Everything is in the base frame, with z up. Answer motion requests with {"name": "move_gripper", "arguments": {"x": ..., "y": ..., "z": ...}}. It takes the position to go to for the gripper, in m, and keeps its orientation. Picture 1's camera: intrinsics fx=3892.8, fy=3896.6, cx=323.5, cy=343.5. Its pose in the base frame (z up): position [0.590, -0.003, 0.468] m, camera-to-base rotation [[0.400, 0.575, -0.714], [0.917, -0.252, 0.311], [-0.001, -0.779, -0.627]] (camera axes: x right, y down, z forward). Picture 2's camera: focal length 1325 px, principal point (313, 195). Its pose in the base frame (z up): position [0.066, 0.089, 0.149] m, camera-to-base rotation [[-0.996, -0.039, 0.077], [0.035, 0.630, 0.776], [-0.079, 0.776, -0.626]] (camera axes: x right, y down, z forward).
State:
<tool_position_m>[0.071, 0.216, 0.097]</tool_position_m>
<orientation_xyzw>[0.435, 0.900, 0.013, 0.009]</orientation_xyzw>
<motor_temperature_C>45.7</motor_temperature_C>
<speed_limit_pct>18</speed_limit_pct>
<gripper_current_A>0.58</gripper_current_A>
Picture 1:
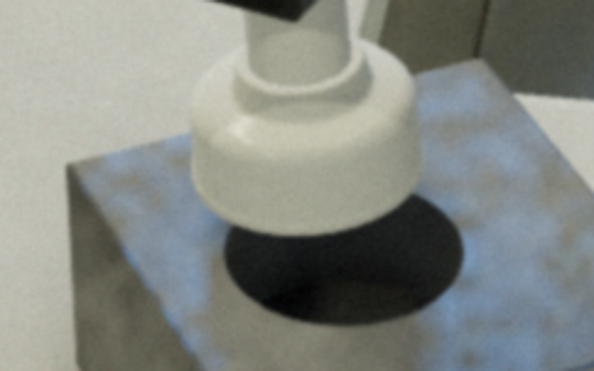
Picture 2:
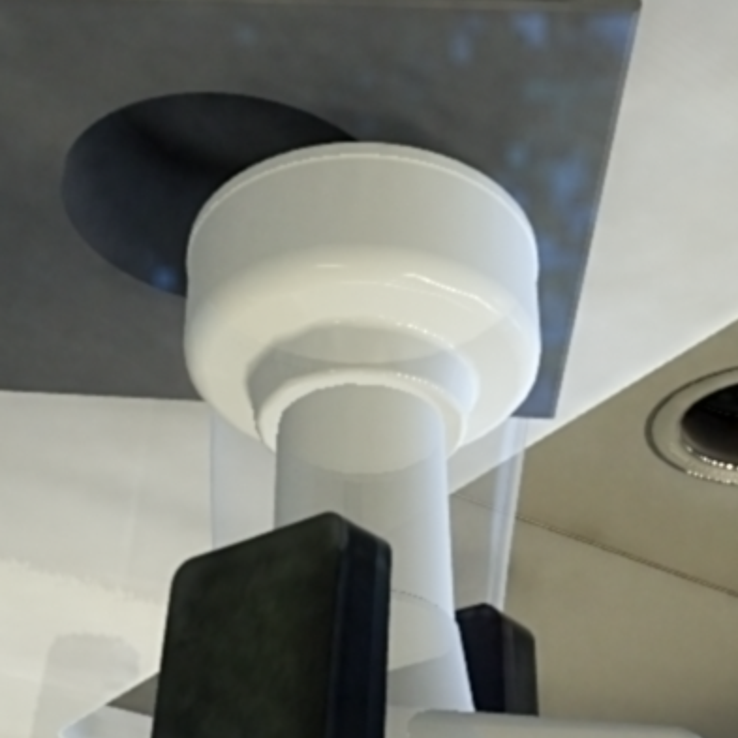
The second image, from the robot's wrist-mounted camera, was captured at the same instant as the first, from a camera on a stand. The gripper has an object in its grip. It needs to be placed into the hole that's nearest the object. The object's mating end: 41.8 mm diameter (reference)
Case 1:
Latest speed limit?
18%
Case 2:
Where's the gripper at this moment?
[0.071, 0.216, 0.097]
